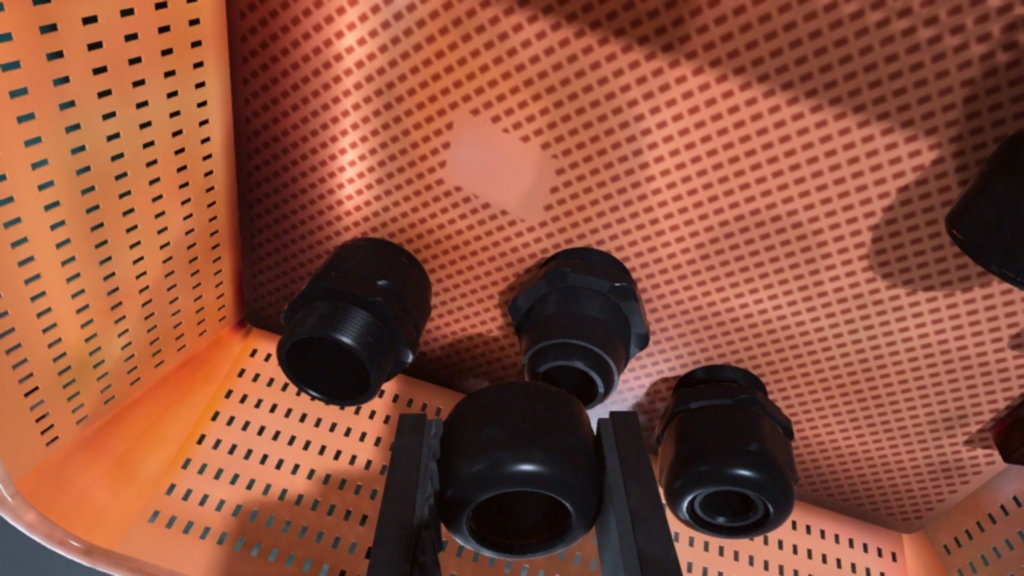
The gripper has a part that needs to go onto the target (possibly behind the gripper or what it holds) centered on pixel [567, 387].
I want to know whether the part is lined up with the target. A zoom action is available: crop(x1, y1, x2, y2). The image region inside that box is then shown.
crop(410, 310, 660, 560)
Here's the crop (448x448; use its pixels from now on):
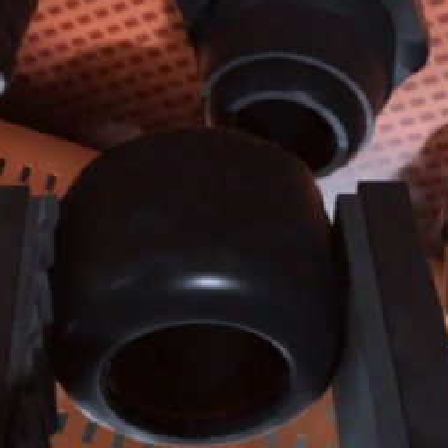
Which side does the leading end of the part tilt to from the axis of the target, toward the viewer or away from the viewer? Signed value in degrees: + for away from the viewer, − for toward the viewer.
4
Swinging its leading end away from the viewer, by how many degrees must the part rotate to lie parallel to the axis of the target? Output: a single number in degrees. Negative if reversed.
-4
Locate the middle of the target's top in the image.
[281, 139]
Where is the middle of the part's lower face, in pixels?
[192, 219]
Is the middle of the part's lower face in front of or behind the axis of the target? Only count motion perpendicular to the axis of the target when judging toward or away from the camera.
Behind
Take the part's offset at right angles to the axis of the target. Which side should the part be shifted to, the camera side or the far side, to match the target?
The camera side, 3.5 mm.
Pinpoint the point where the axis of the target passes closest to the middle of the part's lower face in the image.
[267, 220]
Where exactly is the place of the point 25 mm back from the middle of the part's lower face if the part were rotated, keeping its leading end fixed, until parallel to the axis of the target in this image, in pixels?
[155, 374]
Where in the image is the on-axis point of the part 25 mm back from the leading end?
[197, 372]
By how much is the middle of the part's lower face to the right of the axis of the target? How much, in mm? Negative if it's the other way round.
-10.5
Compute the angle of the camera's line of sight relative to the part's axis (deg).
49 degrees
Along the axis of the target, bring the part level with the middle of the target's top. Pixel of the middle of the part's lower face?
[211, 139]
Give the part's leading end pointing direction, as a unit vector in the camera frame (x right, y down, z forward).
[-0.02, -0.58, 0.81]
